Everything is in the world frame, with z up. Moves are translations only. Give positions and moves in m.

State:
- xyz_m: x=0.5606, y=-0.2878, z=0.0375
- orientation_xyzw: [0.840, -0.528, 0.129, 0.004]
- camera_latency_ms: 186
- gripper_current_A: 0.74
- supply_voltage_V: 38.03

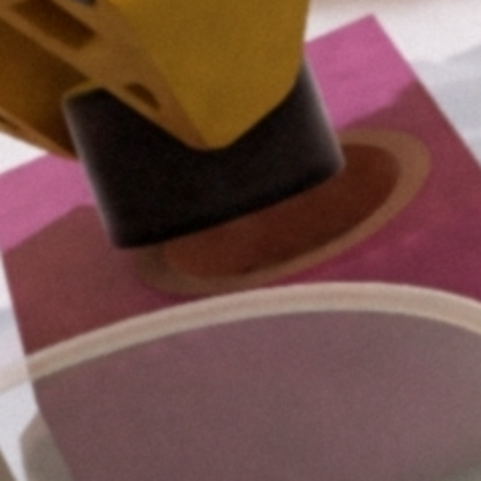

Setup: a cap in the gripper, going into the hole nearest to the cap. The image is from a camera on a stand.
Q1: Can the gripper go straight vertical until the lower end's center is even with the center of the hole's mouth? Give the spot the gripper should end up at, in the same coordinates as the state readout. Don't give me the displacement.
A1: x=0.5606, y=-0.2878, z=0.0329

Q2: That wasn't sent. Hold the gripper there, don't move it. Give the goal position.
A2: x=0.5606, y=-0.2878, z=0.0375
